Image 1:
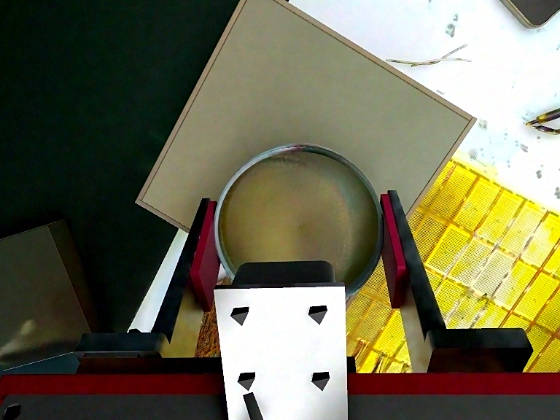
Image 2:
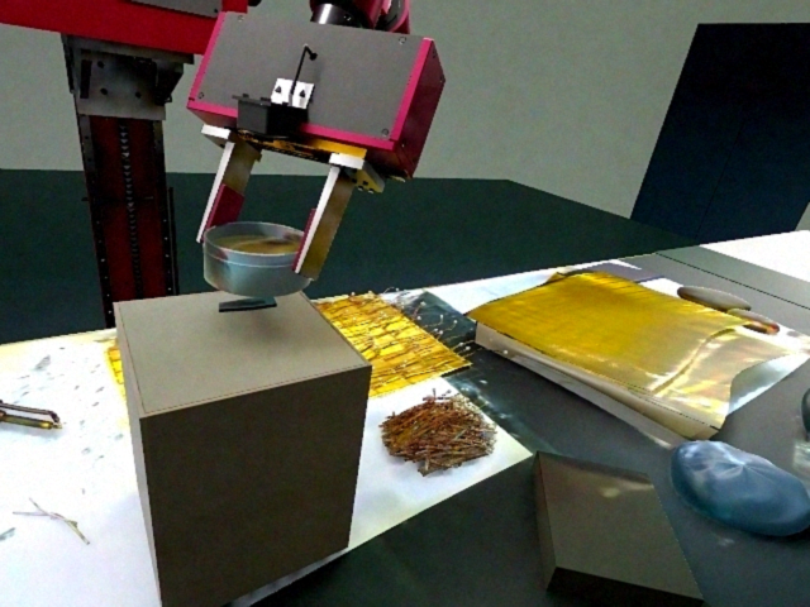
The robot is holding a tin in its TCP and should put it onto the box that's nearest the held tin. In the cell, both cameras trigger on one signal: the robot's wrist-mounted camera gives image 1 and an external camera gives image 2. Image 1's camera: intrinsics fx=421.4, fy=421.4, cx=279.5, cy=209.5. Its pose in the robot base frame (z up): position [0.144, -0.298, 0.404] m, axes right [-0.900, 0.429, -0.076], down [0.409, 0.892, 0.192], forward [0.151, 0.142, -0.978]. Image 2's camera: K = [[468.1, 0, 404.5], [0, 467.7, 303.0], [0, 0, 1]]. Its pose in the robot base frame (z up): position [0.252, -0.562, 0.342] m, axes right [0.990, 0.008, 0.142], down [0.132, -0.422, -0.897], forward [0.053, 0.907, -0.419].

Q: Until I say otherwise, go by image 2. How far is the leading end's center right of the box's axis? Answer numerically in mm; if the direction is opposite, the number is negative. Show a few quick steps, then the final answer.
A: Leading end at (259, 277), box at (237, 332)
Gap along the axis ≈ 32.8 mm
Pushed straight on, it lands at (258, 319)
Its miss has a component of 20.8 px right
Scale that way ≈ 1.51 px/mm
Offset = 20.8 / 1.51 = 13.8 mm
Answer: 13.8

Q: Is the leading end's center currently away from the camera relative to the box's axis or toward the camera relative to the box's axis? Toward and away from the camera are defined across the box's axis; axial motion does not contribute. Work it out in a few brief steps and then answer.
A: Leading end at (259, 277), box at (237, 332)
Gap along the axis ≈ 32.8 mm
Pushed straight on, it lands at (258, 319)
Its miss has a component of 12.9 px away from the camera
Scale that way ≈ 0.69 px/mm
Offset = 12.9 / 0.69 = 18.7 mm
Answer: away

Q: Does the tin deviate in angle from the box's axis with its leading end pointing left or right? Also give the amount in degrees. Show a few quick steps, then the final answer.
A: Leading end at (259, 277)
20 mm back along its center line: (260, 249)
If it were straight, that would be at (259, 249)
The difference has a component of 0.5 px right
At about 1.56 px/mm, that's 0.5 / 1.56 = 0.3 mm
Its back end leans asin(0.3 / 20) = 1° that way, so its leading end points left
Answer: left, 1 degree

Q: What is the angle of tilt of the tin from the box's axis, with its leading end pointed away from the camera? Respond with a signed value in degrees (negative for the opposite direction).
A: -1
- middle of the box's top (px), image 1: (297, 162)
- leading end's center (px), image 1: (300, 217)
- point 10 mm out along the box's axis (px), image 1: (297, 164)
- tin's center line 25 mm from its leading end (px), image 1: (298, 231)
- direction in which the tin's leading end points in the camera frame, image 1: [0.08, -0.21, 0.97]
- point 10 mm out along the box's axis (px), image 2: (237, 319)
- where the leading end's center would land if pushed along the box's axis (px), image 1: (301, 204)

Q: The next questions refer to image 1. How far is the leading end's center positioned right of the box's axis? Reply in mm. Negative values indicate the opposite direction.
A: 2.5

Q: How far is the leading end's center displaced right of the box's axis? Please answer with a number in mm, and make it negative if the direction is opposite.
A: 2.5
